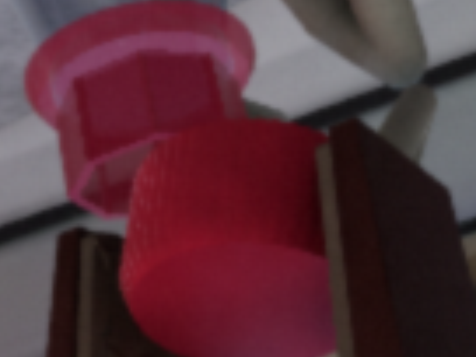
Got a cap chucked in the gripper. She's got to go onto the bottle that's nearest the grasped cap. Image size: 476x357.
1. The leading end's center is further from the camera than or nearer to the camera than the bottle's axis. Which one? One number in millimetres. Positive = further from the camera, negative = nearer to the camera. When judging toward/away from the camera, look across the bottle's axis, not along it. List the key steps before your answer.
Leading end at (255, 198), bottle at (164, 178)
Gap along the axis ≈ 7.6 mm
Pushed straight on, it lands at (242, 145)
Its miss has a component of 14.4 px nearer to the camera
Scale that way ≈ 3.37 px/mm
Offset = 14.4 / 3.37 = 4.3 mm
So: -4.3

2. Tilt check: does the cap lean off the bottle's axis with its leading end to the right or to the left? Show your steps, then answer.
Leading end at (255, 198)
10 mm back along its center line: (252, 266)
If it were straight, that would be at (274, 273)
The difference has a component of 20.6 px to the left
At about 8.42 px/mm, that's 20.6 / 8.42 = 2.4 mm
Its tail end leans asin(2.4 / 10) = 14° that way, so its leading end points to the right
So: right

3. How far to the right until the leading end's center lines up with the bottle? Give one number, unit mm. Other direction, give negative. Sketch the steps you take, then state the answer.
Leading end at (255, 198), bottle at (164, 178)
Gap along the axis ≈ 7.6 mm
Pushed straight on, it lands at (242, 145)
Its miss has a component of 83.3 px to the right
Scale that way ≈ 7.76 px/mm
Offset = 83.3 / 7.76 = 10.7 mm
So: -10.7

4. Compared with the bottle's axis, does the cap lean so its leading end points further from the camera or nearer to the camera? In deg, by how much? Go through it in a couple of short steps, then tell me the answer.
If it were straight, the cap would be seen about 67° from end-on
It's seen about 53° from end-on
Its tail end leans 67 - 53 = 14° nearer to the camera, so its leading end points further from the camera
So: 14 degrees further

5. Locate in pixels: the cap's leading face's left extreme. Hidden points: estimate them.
(135, 203)

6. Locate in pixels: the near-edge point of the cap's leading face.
(249, 117)

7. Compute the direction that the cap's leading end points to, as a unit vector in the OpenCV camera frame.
[0.00, -0.71, 0.70]

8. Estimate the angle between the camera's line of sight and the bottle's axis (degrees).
65

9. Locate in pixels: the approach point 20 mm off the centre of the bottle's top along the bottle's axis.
(194, 324)
